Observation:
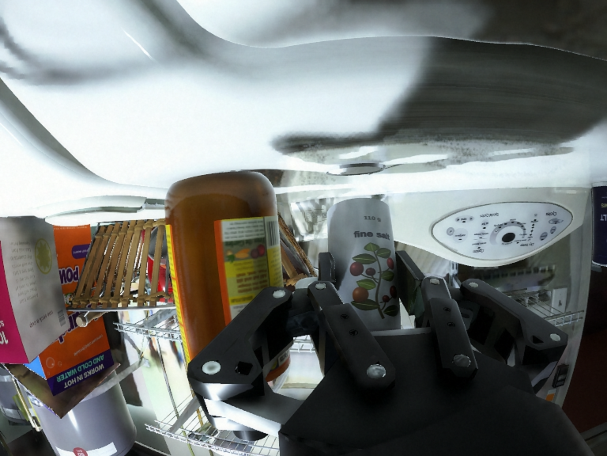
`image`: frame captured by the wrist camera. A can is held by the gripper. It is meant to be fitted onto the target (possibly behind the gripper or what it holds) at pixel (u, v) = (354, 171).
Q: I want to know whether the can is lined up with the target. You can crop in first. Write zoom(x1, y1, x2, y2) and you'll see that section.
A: zoom(190, 140, 450, 400)
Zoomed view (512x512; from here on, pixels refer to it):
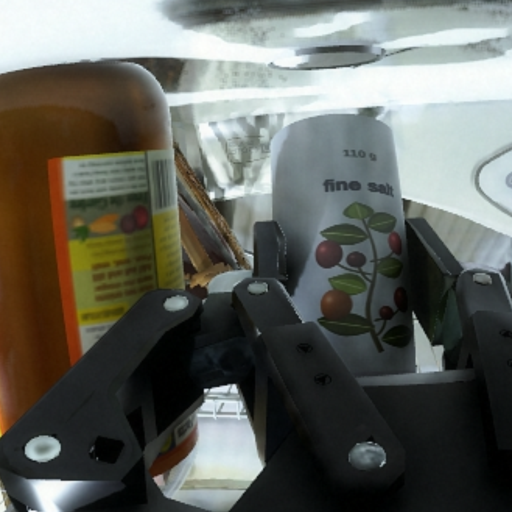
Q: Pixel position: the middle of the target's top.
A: (325, 61)
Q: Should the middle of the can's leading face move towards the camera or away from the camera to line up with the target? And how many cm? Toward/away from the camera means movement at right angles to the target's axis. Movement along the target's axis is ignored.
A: Unclear from this view: probably between 0.50 cm towards and 1.00 cm away. A closer look or another angle would help.
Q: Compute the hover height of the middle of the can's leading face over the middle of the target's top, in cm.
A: 2.71
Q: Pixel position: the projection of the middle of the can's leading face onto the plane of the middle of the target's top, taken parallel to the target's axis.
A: (326, 60)
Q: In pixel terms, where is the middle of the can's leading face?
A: (332, 144)
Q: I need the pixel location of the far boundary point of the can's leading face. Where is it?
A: (334, 168)
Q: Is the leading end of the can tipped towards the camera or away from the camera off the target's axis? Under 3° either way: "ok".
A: away
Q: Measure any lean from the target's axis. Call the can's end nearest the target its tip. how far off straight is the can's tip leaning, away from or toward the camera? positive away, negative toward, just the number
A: +26.1°
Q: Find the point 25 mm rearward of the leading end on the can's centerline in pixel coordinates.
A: (338, 217)
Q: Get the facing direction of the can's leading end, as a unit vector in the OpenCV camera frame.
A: [0.00, -0.92, 0.40]
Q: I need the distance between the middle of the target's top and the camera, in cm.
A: 18.9 cm
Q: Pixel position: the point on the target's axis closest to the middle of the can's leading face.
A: (331, 144)
